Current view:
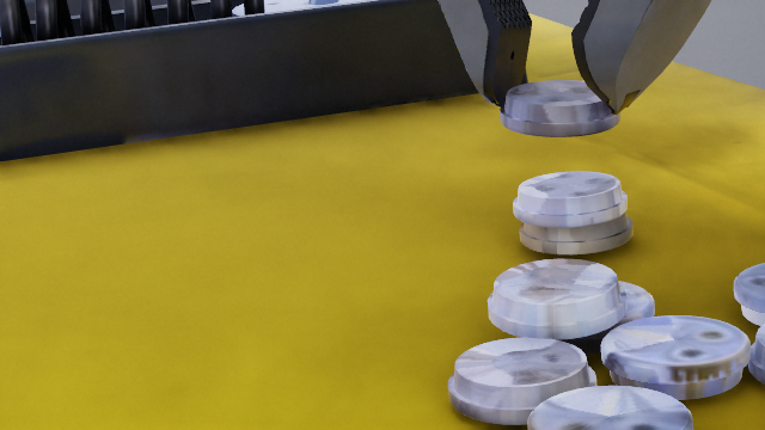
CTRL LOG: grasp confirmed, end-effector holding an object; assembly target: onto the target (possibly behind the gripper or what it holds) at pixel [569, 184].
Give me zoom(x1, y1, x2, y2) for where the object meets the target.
zoom(440, 60, 650, 270)
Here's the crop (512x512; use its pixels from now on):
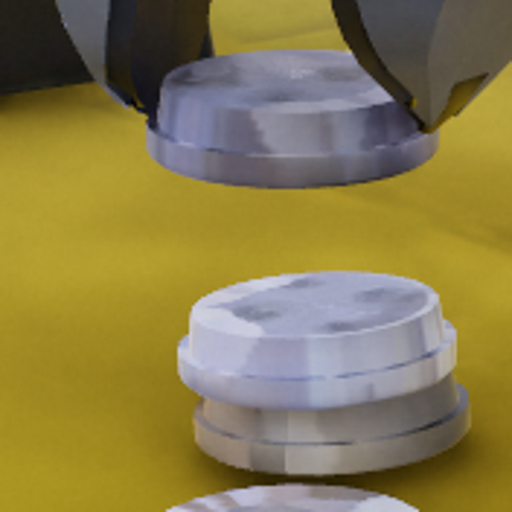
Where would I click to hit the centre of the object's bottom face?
(292, 151)
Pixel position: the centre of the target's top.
(314, 303)
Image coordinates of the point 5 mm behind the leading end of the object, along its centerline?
(292, 96)
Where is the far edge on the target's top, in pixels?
(312, 270)
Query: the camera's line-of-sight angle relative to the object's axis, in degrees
75°
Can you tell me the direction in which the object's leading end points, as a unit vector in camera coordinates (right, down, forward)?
[0.04, 0.95, 0.32]
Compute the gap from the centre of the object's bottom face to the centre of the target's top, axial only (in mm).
18 mm
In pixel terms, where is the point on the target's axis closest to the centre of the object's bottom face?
(305, 119)
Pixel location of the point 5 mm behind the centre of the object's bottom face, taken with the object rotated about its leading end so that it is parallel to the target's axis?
(289, 96)
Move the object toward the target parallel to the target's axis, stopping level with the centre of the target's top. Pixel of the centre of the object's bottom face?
(302, 340)
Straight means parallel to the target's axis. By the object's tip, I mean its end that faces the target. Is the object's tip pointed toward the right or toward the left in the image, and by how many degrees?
Toward the left, 3°
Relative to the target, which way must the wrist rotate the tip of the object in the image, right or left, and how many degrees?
Right, 3 degrees
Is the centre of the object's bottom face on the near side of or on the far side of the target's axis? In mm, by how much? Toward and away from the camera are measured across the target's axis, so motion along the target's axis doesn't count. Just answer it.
near side, 12 mm
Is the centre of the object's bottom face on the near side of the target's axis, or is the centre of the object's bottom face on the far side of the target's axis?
near side
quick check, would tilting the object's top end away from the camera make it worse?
no
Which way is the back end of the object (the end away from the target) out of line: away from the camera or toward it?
Toward it
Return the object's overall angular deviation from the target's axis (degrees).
3°
